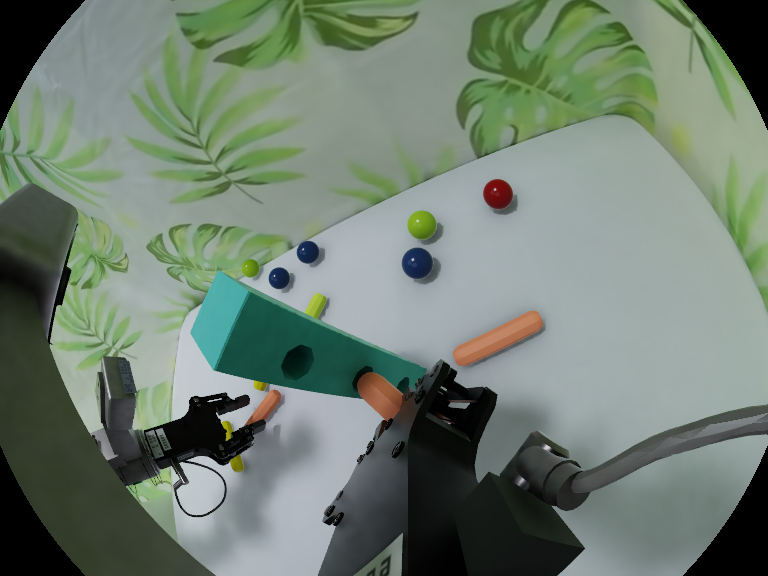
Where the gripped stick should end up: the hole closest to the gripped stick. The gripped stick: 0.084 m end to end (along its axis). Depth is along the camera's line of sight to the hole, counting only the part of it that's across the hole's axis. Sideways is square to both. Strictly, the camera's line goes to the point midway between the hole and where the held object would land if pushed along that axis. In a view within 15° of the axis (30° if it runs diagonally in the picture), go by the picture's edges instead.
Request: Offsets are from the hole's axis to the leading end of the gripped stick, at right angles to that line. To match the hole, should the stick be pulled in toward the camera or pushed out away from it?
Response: Pushed out

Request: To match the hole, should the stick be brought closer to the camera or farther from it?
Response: Farther

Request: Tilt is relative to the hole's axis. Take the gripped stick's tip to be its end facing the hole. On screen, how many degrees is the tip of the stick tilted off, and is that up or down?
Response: 10.3°, up

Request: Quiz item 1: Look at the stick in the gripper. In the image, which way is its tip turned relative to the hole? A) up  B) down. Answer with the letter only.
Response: A
